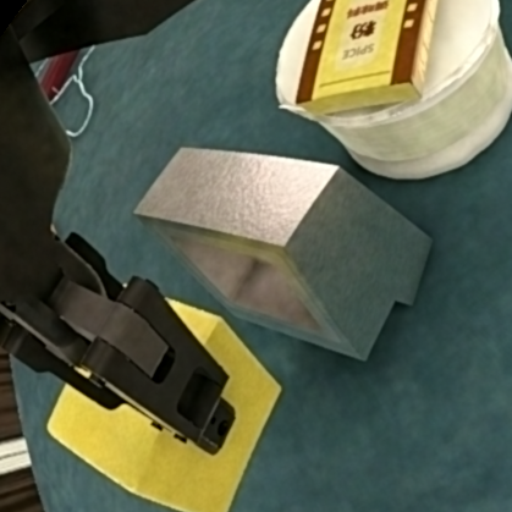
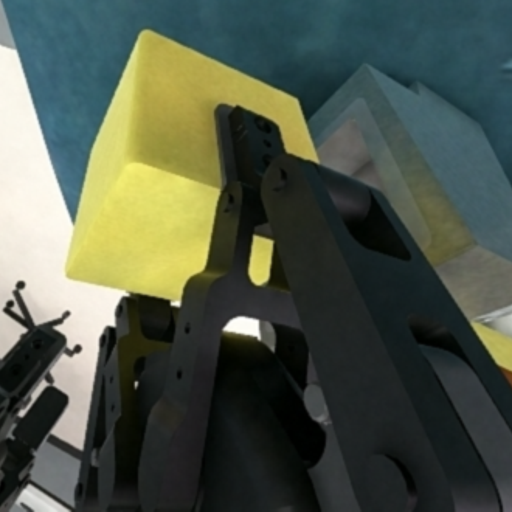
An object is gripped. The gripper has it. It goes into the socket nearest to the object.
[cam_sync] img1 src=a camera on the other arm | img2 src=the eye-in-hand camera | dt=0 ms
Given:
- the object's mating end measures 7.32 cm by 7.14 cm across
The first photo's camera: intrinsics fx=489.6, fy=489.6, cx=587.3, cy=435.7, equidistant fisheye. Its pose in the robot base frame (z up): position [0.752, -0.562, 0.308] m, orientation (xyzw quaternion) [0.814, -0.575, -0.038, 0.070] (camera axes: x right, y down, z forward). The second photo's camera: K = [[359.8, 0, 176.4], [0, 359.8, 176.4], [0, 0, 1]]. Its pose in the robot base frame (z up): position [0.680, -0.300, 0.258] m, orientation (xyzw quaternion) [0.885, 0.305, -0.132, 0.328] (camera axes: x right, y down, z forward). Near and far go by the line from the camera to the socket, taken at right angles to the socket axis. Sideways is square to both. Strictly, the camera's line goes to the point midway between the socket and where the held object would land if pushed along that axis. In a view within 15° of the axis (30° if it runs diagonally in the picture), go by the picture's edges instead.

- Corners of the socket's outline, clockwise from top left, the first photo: (165, 234), (271, 260), (329, 335), (232, 303)
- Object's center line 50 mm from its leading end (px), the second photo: (159, 168)
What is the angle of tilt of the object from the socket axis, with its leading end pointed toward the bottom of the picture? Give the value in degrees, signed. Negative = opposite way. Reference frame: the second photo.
-3
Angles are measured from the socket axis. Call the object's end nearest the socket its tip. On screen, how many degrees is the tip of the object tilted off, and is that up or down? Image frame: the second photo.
3°, up
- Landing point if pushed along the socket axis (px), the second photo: (319, 230)
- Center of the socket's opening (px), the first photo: (248, 285)
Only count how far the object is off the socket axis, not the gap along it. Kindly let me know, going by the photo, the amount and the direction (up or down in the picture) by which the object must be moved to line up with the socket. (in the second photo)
Up, 6.5 mm
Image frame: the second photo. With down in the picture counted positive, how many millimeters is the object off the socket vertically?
6.5 mm
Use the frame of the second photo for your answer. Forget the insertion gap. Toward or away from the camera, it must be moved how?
Away from the camera
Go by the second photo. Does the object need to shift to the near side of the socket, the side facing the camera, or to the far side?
far
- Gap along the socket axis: 32.9 mm
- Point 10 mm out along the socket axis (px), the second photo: (297, 205)
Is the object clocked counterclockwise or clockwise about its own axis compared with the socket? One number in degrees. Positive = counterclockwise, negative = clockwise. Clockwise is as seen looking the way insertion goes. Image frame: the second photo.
-1
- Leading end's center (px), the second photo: (261, 205)
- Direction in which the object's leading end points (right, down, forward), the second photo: [0.89, 0.31, 0.34]
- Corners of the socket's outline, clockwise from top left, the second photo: (261, 200), (352, 115), (408, 234), (274, 312)
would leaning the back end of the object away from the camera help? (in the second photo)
yes
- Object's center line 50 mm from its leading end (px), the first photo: (153, 434)
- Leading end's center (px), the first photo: (204, 335)
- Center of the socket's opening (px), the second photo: (314, 213)
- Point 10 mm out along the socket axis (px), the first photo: (238, 303)
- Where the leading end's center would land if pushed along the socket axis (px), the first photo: (237, 274)
